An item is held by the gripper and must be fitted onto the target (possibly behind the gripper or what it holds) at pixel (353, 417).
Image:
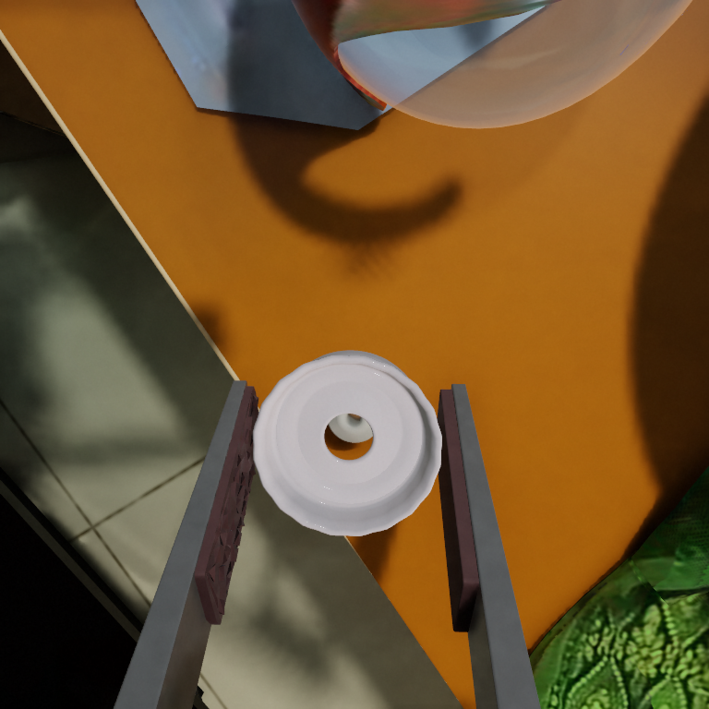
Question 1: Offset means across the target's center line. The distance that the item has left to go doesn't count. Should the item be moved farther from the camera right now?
Yes
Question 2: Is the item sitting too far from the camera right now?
No
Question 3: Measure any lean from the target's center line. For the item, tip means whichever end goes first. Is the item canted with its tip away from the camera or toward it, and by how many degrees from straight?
Tip away from the camera, 2°
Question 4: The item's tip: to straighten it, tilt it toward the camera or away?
Toward, by 2°.
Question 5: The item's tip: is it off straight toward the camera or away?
Away, by 2°.
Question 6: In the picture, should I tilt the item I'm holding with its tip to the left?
No
